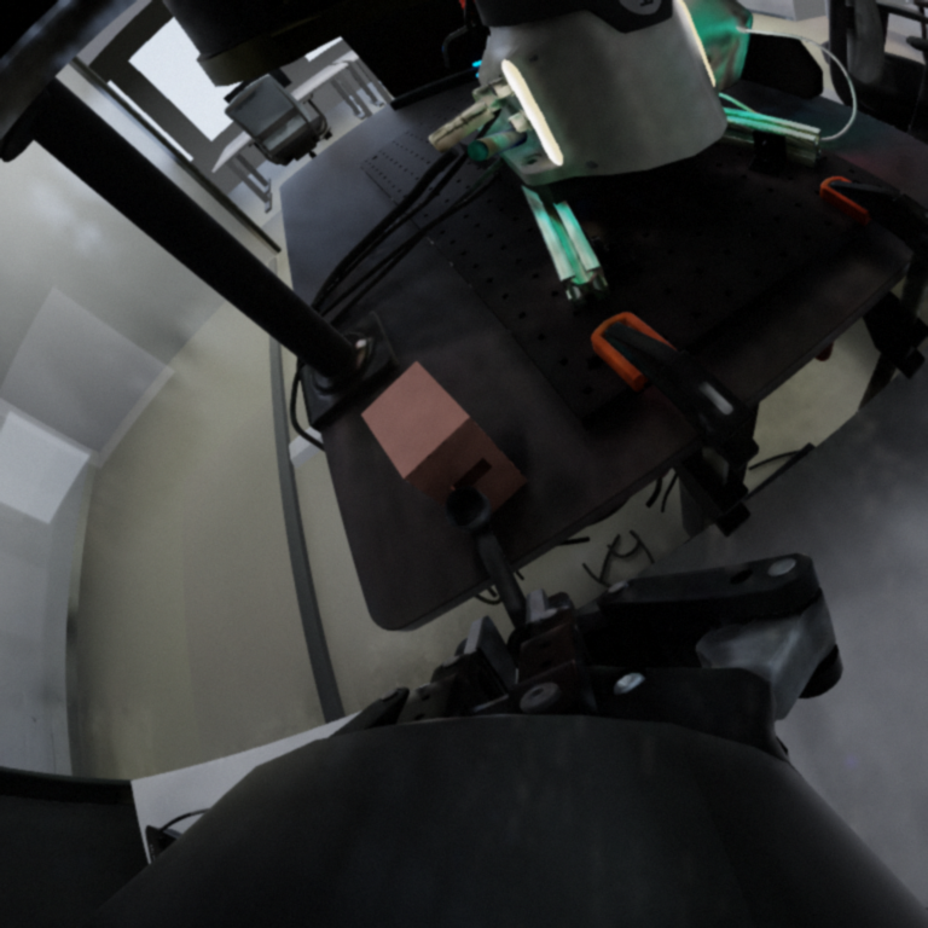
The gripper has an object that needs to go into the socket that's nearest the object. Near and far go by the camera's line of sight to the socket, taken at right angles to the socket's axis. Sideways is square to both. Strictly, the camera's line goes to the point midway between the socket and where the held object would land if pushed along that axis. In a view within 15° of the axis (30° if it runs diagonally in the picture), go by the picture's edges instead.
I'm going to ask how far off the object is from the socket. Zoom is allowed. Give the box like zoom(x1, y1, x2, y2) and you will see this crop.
zoom(360, 400, 570, 610)
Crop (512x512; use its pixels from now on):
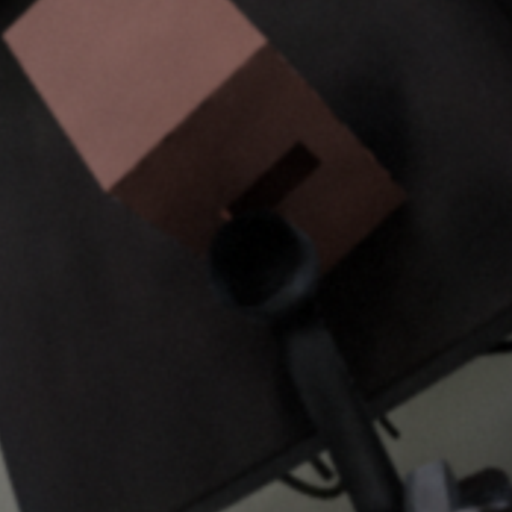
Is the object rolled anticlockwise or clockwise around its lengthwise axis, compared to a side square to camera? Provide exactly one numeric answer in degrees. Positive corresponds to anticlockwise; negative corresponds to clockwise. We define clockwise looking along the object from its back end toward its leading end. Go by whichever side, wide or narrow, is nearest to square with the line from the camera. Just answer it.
17
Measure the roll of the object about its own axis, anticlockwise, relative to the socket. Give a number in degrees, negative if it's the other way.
2
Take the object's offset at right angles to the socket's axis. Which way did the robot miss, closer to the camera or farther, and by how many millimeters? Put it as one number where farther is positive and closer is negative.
-8.1 mm
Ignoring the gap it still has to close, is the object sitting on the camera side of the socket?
Yes
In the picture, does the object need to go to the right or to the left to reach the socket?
It needs to go to the right.
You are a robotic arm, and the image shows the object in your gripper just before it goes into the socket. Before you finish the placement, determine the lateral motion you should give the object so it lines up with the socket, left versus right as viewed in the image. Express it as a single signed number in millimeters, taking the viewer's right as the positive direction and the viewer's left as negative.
+8.6 mm
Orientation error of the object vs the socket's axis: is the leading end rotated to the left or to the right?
Right
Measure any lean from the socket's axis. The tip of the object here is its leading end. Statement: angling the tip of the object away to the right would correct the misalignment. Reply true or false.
false
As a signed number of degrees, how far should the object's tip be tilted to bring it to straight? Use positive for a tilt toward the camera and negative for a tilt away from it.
-4°
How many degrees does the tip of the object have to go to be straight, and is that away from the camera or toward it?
4°, away from the camera
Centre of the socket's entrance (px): [271, 188]
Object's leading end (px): [241, 225]
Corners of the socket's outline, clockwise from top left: [219, 214], [299, 139], [322, 163], [245, 234]
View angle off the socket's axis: 55°
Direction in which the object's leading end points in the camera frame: [-0.38, -0.75, 0.54]
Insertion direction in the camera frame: [-0.51, -0.61, 0.60]
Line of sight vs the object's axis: 60°
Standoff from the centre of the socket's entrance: 8.0 mm
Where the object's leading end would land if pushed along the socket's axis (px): [219, 196]
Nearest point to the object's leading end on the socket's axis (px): [294, 215]
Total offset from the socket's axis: 11.8 mm
